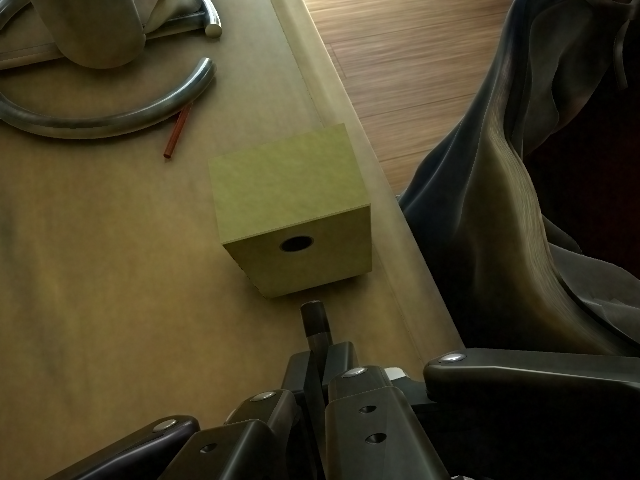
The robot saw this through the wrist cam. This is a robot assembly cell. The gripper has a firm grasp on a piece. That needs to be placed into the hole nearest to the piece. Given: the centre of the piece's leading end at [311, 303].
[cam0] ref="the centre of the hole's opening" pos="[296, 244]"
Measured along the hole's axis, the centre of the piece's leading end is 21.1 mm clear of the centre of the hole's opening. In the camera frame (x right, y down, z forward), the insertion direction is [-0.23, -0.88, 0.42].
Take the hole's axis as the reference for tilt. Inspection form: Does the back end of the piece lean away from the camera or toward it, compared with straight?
The back end leans 6° away from the camera.
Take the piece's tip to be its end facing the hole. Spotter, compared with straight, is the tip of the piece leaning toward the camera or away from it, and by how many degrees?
Toward the camera, 6°
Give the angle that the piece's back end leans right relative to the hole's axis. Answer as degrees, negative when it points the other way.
0
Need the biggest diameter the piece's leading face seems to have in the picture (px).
25
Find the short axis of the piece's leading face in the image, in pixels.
5
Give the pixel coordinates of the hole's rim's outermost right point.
[312, 240]
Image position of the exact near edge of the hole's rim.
[295, 237]
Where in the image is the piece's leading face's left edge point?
[298, 306]
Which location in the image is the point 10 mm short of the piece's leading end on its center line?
[318, 334]
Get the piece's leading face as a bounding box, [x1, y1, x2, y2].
[298, 299, 323, 306]
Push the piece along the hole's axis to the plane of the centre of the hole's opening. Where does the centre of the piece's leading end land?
[297, 244]
